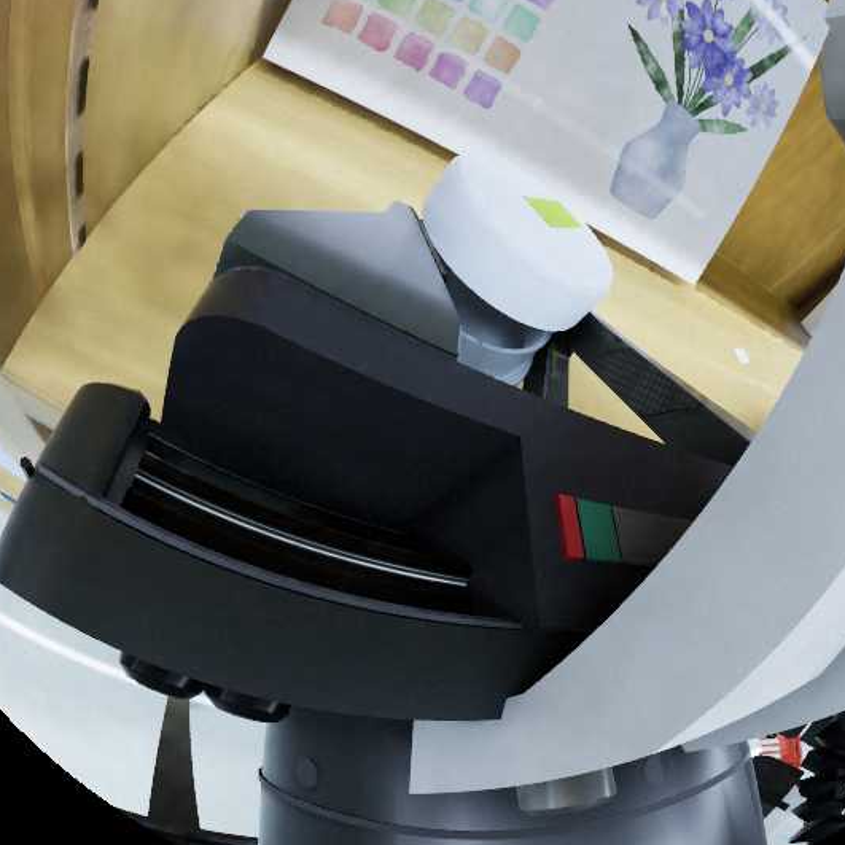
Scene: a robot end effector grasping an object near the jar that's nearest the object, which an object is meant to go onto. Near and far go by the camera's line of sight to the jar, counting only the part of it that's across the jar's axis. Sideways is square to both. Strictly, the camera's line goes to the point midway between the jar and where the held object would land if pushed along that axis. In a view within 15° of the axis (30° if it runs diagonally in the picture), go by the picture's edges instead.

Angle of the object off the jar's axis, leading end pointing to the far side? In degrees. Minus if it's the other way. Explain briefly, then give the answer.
If it were straight, the object would be seen about 57° from end-on
It's seen about 65° from end-on
Its top leans 65 - 57 = 8° to the far side, so its leading end points to the near side
Answer: -8
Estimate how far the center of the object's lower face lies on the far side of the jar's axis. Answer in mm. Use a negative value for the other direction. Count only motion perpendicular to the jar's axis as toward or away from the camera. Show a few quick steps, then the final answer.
Leading end at [504, 256], jar at [486, 277]
Gap along the axis ≈ 3.5 mm
Pushed straight on, it lands at [496, 265]
Its miss has a component of 15.1 px to the far side
Scale that way ≈ 2.43 px/mm
Offset = 15.1 / 2.43 = 6.2 mm
Answer: +6.2
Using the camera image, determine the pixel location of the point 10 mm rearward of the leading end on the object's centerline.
[529, 226]
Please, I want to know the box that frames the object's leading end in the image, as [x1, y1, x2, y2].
[420, 191, 578, 333]
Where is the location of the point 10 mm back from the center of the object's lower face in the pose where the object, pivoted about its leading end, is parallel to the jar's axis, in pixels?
[528, 228]
